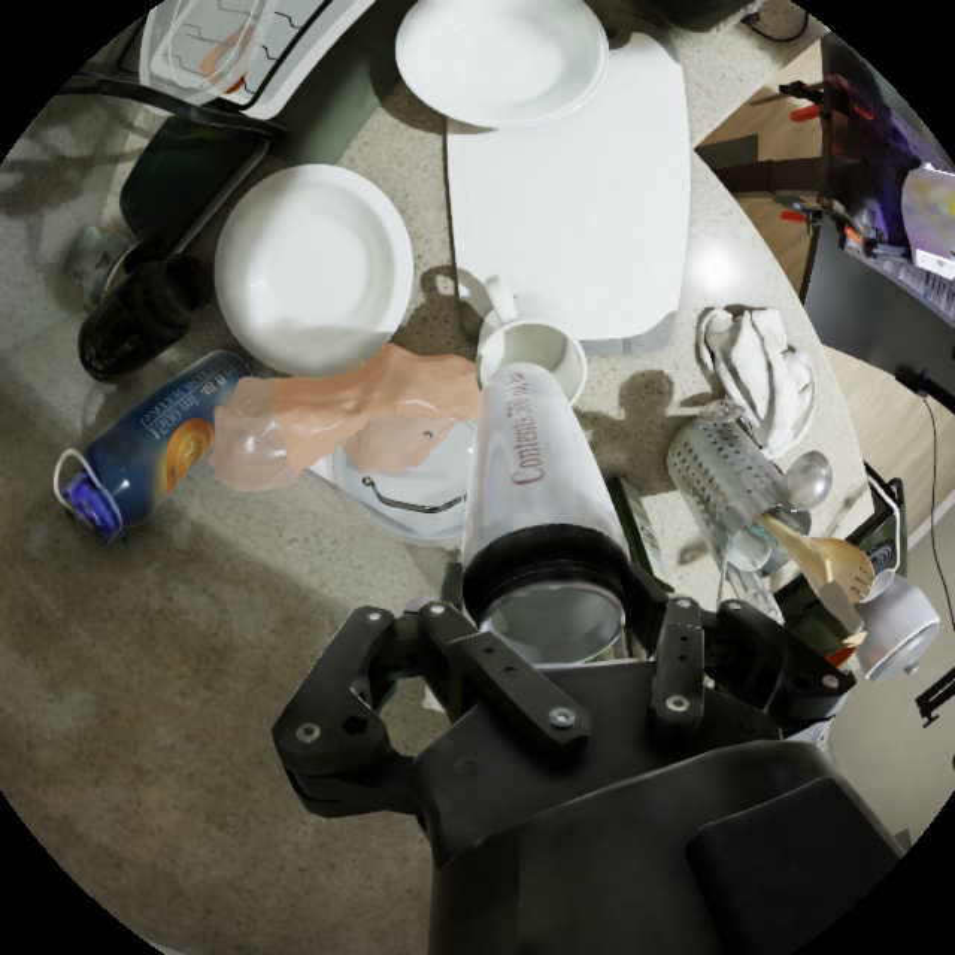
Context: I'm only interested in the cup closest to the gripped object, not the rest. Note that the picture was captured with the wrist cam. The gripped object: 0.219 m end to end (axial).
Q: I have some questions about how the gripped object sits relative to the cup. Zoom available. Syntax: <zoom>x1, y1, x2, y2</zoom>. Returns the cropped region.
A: <zoom>330, 220, 880, 770</zoom>
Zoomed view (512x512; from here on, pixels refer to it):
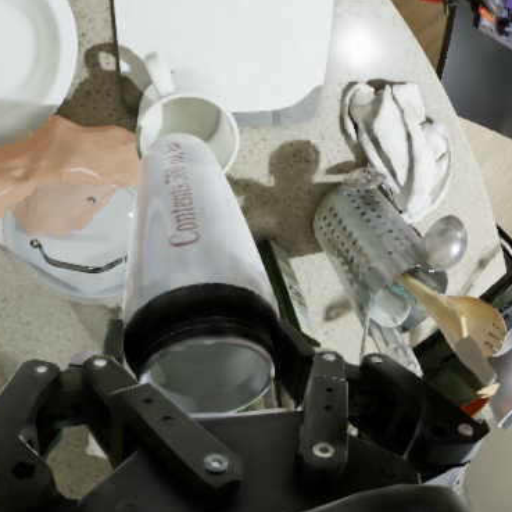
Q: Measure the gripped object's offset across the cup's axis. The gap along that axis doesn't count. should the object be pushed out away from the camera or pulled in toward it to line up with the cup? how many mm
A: pulled in toward the camera, 19.6 mm
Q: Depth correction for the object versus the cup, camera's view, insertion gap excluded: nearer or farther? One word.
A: nearer
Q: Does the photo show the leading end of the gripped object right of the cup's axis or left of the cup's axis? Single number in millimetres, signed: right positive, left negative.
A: -12.3
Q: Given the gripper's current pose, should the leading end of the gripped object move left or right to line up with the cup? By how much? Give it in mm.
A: right, 12.3 mm
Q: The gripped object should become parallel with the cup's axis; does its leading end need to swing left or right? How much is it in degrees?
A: right, 1 degree
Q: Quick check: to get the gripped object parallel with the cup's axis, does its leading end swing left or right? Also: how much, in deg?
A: right, 1 degree
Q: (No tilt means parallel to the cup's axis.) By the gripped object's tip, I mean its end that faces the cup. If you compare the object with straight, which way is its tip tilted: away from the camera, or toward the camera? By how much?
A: Away from the camera, 4 degrees
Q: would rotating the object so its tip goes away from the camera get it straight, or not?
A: no
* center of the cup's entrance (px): (187, 142)
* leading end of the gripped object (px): (178, 170)
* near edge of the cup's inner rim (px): (180, 96)
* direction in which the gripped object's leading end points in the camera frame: [0.04, -0.54, 0.84]
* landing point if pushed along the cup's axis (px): (177, 164)
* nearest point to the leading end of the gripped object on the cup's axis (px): (189, 148)
